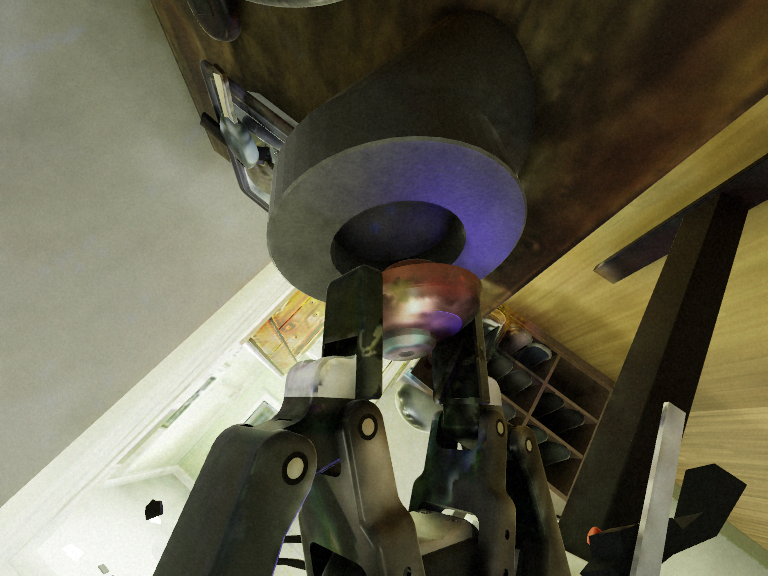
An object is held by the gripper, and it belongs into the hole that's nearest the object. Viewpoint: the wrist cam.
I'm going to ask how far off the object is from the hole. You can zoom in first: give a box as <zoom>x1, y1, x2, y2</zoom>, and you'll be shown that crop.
<zoom>270, 140, 540, 410</zoom>
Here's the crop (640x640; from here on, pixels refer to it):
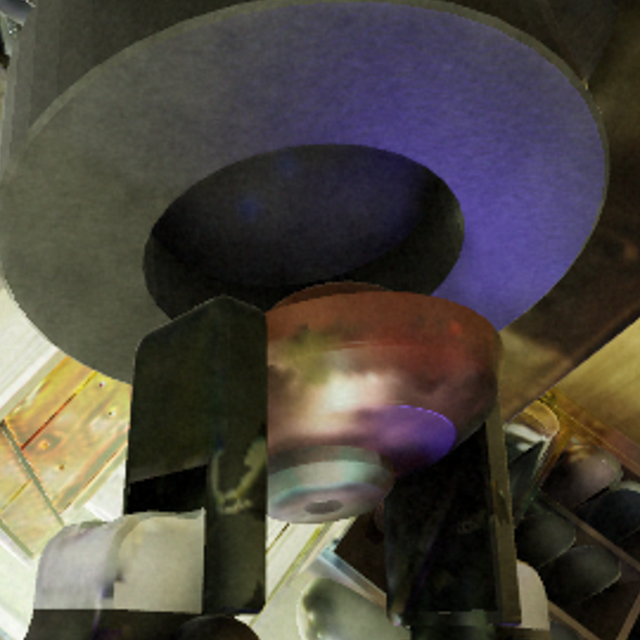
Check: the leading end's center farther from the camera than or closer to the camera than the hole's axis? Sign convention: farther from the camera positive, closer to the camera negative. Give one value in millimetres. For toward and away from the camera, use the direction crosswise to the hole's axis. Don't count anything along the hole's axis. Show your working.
Leading end at (333, 322), hole at (304, 264)
Gap along the axis ≈ 10.4 mm
Pushed straight in, it lands at (324, 270)
Its miss has a component of 10.1 px farther from the camera
Scale that way ≈ 3.67 px/mm
Offset = 10.1 / 3.67 = 2.8 mm
So: +2.8
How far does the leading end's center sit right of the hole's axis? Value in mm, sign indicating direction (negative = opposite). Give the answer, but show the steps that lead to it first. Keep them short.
Leading end at (333, 322), hole at (304, 264)
Gap along the axis ≈ 10.4 mm
Pushed straight in, it lands at (324, 270)
Its miss has a component of 18.0 px right
Scale that way ≈ 6.08 px/mm
Offset = 18.0 / 6.08 = 3.0 mm
So: +3.0
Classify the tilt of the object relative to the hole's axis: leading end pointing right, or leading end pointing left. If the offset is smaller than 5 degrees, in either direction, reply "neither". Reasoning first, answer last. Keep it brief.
Leading end at (333, 322)
20 mm back along its center line: (351, 436)
If it were straight, that would be at (354, 435)
The difference has a component of 3.2 px left
At about 6.87 px/mm, that's 3.2 / 6.87 = 0.5 mm
Its tail end leans asin(0.5 / 20) = 1° that way, so its leading end points right
So: neither
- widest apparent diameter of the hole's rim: 325 px
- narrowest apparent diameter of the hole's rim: 200 px
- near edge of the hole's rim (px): (282, 148)
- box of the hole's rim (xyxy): [143, 144, 464, 349]
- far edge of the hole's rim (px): (320, 346)
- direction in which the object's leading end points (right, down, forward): [-0.09, -0.85, 0.52]
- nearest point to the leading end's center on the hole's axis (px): (313, 316)
